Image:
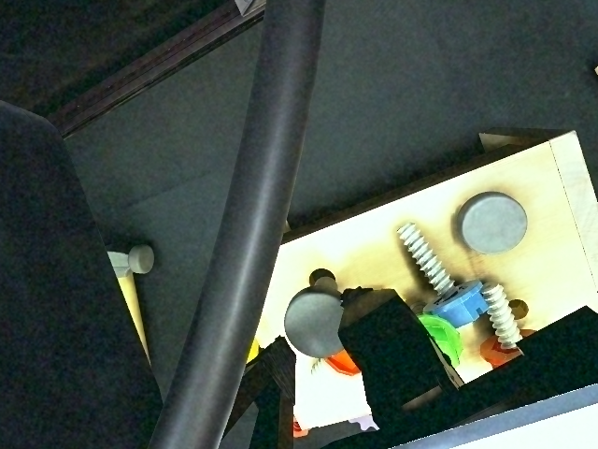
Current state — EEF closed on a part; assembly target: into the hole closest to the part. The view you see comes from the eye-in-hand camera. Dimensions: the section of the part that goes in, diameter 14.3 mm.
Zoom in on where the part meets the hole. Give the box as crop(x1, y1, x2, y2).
crop(260, 220, 370, 330)
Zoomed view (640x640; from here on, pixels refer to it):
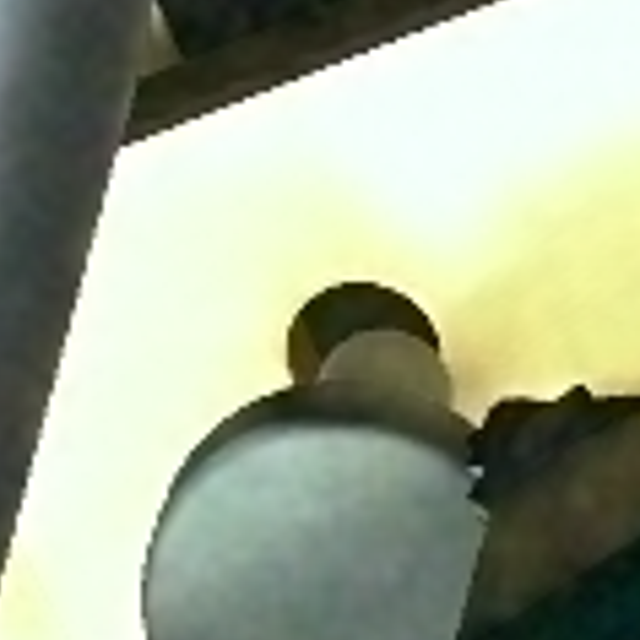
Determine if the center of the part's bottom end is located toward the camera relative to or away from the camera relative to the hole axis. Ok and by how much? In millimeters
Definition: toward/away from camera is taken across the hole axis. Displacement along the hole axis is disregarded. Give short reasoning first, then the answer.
Leading end at (385, 394), hole at (363, 355)
Gap along the axis ≈ 3.4 mm
Pushed straight in, it lands at (388, 380)
Its miss has a component of 17.6 px away from the camera
Scale that way ≈ 8.92 px/mm
Offset = 17.6 / 8.92 = 2.0 mm
=> 2.0 mm away
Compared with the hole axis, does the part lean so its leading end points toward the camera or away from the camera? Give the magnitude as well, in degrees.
6 degrees away
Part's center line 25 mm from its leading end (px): (367, 481)
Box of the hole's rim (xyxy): [285, 281, 441, 427]
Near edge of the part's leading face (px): (402, 330)
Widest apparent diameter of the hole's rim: 157 px
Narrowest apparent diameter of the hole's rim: 142 px
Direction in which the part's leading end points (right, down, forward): [0.13, -0.16, 0.98]
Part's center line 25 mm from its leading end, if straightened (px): (358, 504)
